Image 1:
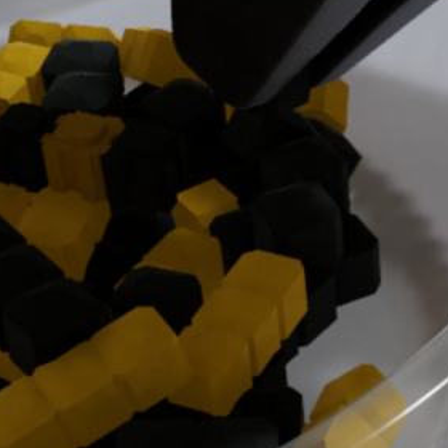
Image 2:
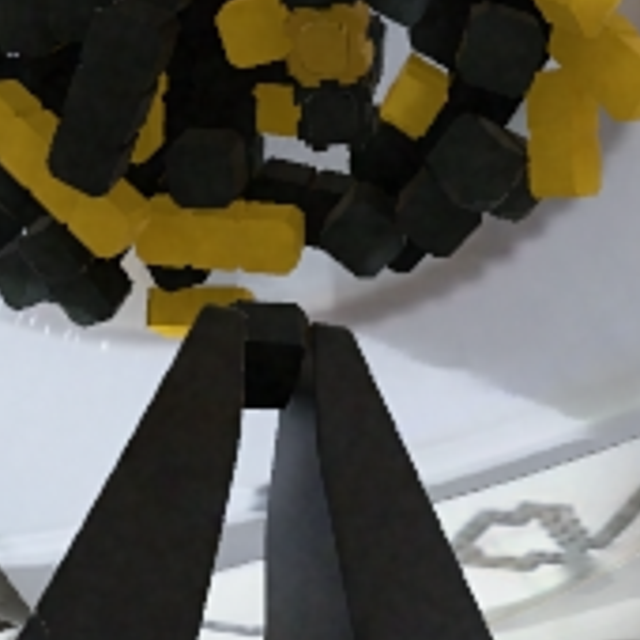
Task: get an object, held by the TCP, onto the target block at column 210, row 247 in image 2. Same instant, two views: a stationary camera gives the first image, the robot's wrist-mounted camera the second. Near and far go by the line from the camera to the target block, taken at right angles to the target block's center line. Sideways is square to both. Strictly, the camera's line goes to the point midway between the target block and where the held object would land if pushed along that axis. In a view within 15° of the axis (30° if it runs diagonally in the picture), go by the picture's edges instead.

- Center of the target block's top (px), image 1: (233, 304)
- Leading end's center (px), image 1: (259, 96)
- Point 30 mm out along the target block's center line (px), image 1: (203, 57)
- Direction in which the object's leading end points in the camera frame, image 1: [-0.14, 0.85, 0.51]
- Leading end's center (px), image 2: (262, 335)
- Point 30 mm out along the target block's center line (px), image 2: (122, 391)
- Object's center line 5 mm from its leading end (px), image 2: (263, 367)
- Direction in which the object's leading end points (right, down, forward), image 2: [0.01, -0.41, 0.91]
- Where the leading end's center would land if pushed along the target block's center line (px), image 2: (297, 249)
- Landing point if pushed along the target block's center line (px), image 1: (274, 245)

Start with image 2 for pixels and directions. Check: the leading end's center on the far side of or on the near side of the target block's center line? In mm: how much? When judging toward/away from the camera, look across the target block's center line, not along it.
Near side, 5.3 mm

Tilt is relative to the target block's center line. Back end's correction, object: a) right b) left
b

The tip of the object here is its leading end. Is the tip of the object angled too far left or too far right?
Too far left

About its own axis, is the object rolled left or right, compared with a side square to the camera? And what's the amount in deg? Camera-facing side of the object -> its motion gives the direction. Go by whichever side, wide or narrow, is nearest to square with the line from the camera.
Right, 8°

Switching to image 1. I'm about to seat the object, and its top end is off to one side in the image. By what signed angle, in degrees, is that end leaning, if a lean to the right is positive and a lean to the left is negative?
11°
